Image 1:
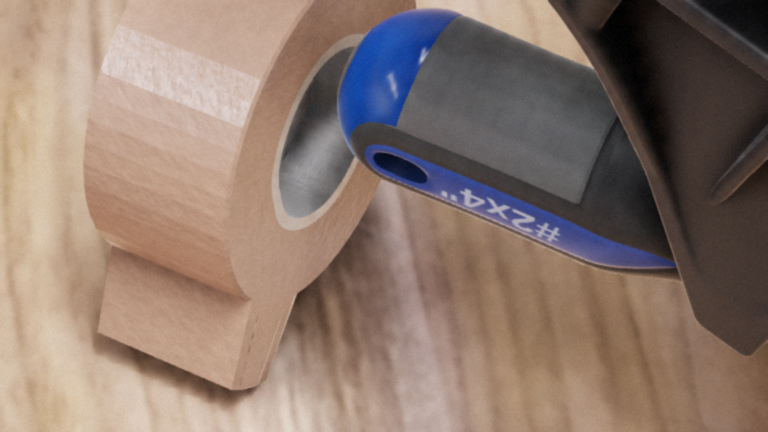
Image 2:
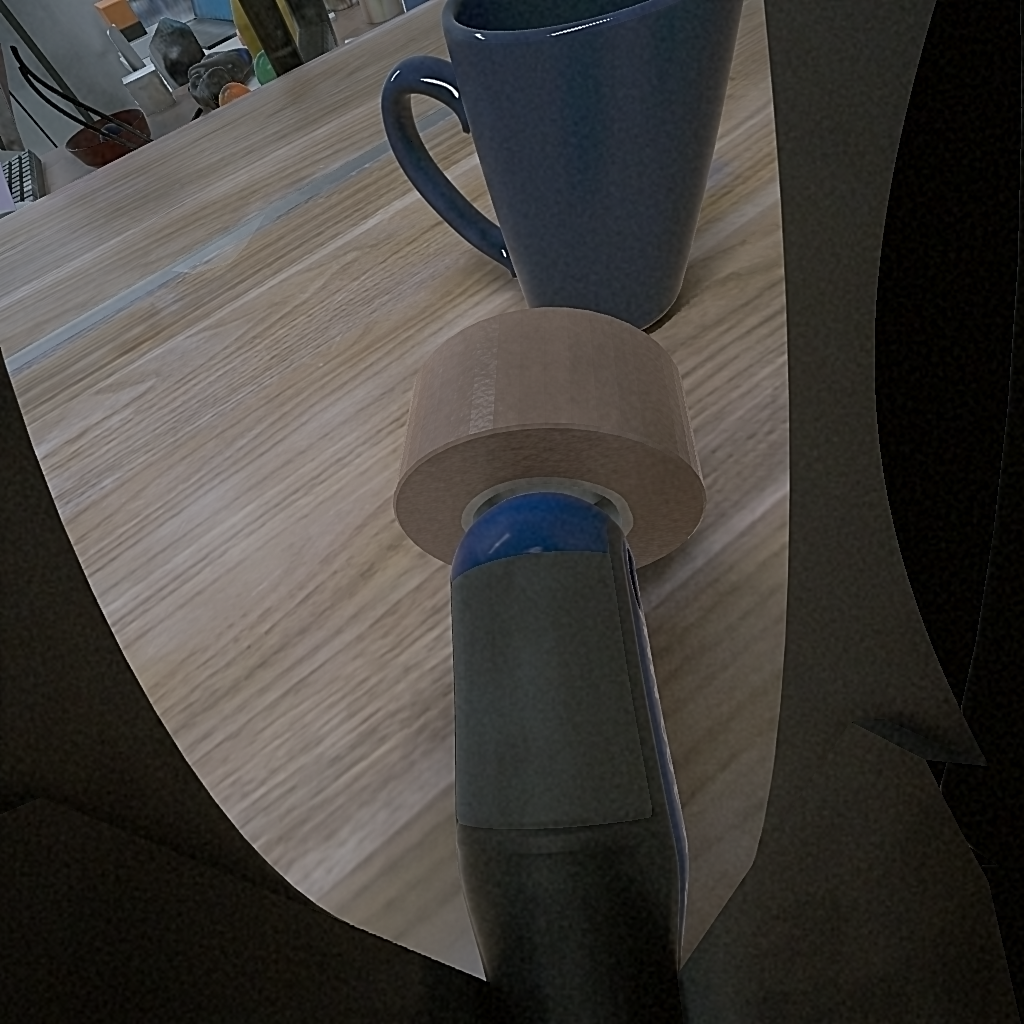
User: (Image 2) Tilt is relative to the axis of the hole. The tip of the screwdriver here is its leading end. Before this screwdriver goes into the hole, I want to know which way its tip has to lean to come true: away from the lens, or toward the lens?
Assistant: Away from the lens

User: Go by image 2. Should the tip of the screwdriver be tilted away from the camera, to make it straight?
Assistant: Yes

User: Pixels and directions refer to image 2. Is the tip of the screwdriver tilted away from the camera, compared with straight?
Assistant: No

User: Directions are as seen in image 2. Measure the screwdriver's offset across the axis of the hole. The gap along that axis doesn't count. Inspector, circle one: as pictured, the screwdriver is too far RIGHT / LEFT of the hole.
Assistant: Left

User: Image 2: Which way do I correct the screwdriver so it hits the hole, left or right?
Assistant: right

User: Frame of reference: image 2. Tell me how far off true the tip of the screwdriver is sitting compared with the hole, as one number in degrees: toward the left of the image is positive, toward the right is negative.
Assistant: 6°

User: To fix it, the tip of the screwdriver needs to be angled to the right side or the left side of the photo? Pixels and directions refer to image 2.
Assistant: It needs to be angled to the right side.

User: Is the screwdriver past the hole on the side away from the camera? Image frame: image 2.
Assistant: No

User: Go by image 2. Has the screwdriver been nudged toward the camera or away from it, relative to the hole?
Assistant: Toward it
